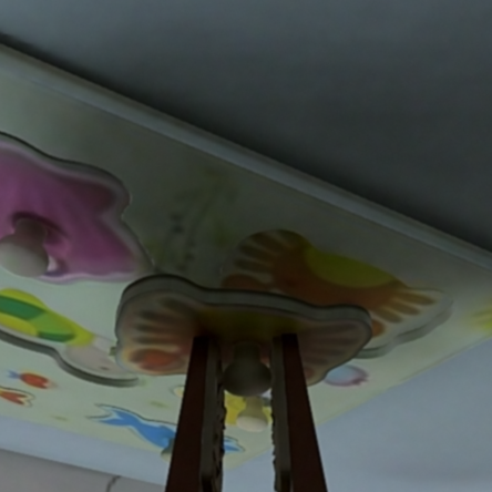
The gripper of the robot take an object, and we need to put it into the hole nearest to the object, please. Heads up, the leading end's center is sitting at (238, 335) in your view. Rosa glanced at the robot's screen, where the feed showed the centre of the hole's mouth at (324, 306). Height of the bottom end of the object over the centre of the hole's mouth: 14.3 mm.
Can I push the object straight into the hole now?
Not yet. Tilt the object's rear end 9.3 degrees left, pivoting on its leading end. Roll it 5.7 degrees clockwise, as seen from its rear end. Shift the object 20.8 mm right and 4.4 mm away from the camera. Then guide it straight in.

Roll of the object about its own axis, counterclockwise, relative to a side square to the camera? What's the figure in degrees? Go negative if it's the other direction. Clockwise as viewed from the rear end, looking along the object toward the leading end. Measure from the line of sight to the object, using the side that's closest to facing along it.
-17.9

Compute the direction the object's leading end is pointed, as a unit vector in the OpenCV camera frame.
[-0.02, -0.92, 0.39]

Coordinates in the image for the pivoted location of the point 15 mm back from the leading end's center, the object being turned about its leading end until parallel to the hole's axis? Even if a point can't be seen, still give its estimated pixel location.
(228, 391)

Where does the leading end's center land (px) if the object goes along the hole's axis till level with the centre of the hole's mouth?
(246, 287)
